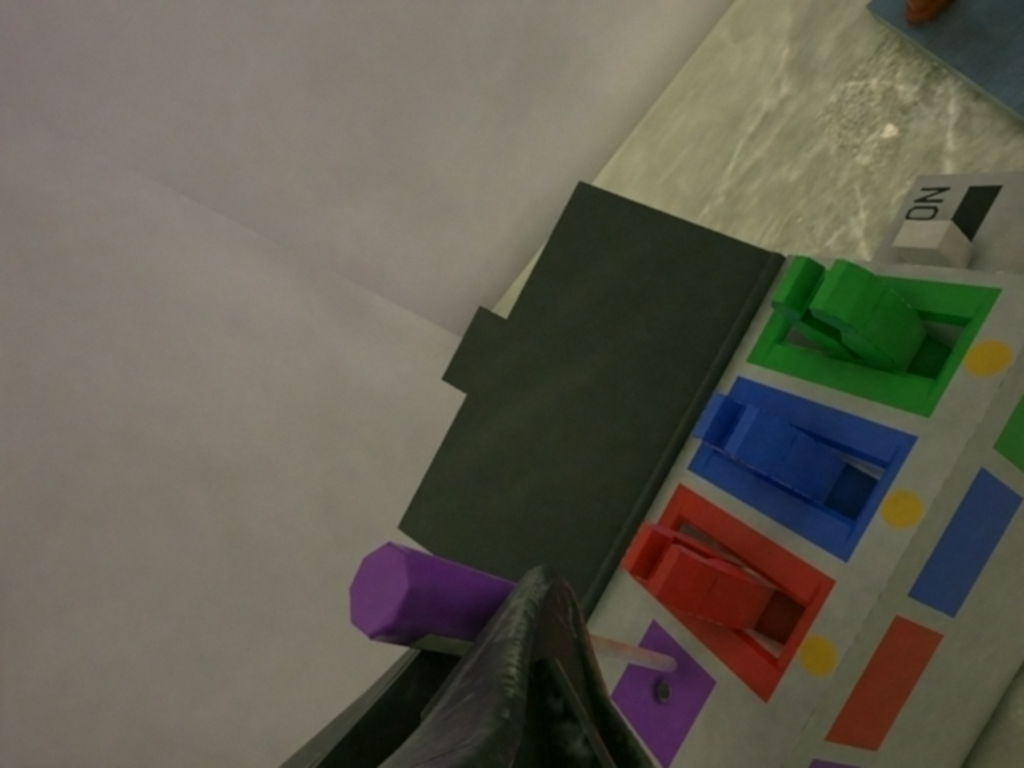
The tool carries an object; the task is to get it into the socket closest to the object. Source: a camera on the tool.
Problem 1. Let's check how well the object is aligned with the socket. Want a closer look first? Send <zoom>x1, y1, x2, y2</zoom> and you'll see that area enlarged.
<zoom>600, 610, 750, 760</zoom>
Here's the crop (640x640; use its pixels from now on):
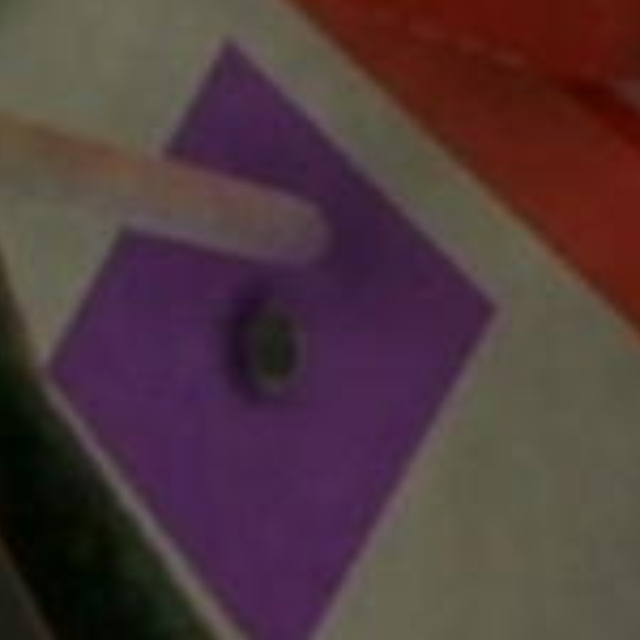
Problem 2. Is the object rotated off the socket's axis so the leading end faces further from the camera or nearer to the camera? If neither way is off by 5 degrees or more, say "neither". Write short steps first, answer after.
If it were straight, the object would be seen about 40° from end-on
It's seen about 24° from end-on
Its rear end leans 40 - 24 = 16° nearer to the camera, so its leading end points further from the camera
Final answer: further
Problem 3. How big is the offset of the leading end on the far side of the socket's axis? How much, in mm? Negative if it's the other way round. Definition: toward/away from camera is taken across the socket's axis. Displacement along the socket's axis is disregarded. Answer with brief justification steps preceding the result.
Leading end at [315, 237], socket at [252, 342]
Gap along the axis ≈ 3.2 mm
Pushed straight in, it lands at [342, 244]
Its miss has a component of 78.9 px nearer to the camera
Scale that way ≈ 9.92 px/mm
Offset = 78.9 / 9.92 = 8.0 mm
Final answer: -8.0
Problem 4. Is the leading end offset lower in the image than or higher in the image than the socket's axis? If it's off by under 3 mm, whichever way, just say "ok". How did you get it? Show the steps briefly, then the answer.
Leading end at [315, 237], socket at [252, 342]
Gap along the axis ≈ 3.2 mm
Pushed straight in, it lands at [342, 244]
Its miss has a component of 117.6 px toward the top of the picture
Scale that way ≈ 13.5 px/mm
Offset = 117.6 / 13.5 = 8.7 mm
Final answer: higher
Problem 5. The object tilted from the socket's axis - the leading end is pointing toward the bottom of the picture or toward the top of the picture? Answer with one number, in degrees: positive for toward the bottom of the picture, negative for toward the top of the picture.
0
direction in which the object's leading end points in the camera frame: [0.60, 0.43, 0.68]
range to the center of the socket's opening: 24.1 cm
